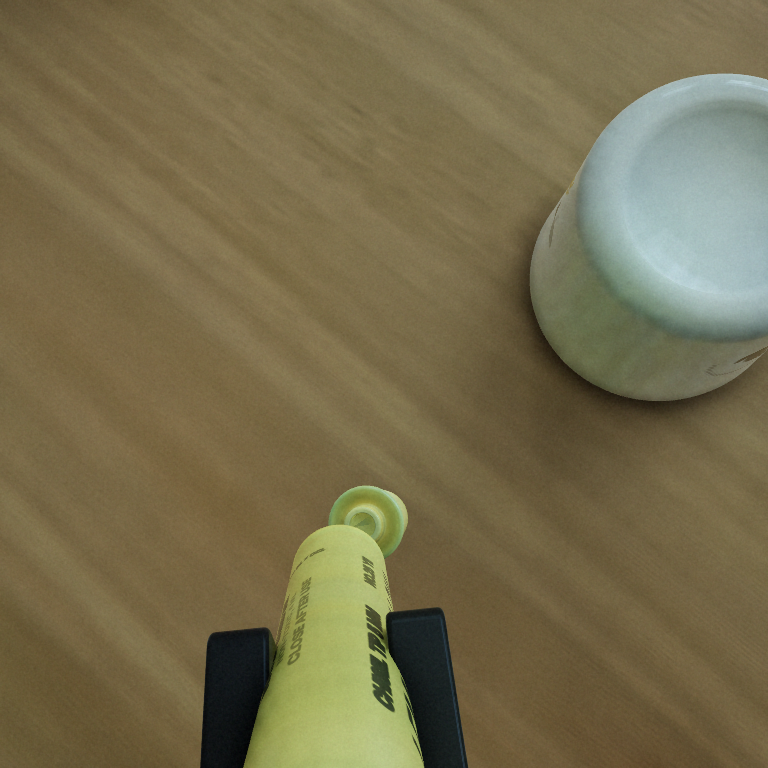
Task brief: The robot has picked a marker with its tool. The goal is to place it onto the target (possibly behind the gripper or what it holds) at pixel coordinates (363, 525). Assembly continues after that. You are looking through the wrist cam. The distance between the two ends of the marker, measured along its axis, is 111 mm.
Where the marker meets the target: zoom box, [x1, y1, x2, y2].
[200, 500, 380, 680]
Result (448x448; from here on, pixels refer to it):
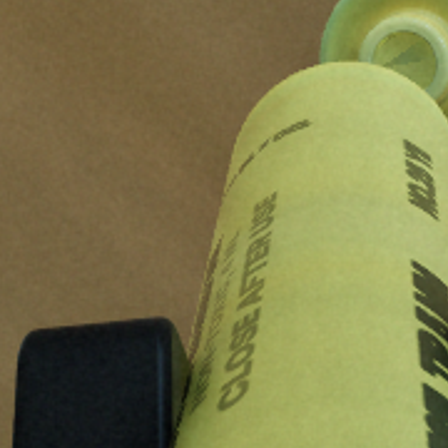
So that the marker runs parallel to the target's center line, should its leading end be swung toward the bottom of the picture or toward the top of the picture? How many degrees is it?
6.7° down
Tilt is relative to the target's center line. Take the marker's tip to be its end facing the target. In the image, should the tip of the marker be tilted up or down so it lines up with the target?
down
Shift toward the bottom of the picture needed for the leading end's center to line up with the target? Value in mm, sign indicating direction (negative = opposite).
-6.4
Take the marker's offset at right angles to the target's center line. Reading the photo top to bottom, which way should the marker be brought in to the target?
Toward the top
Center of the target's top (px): (406, 64)
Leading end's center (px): (346, 171)
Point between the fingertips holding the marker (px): (338, 376)
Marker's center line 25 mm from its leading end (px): (344, 266)
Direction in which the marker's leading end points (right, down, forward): [-0.05, 0.00, 1.00]
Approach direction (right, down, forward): [0.14, 0.11, 0.98]
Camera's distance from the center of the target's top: 18.0 cm
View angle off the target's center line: 10.5°
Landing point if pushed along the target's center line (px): (406, 132)
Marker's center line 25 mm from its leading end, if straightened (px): (271, 221)
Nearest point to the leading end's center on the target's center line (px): (346, 90)
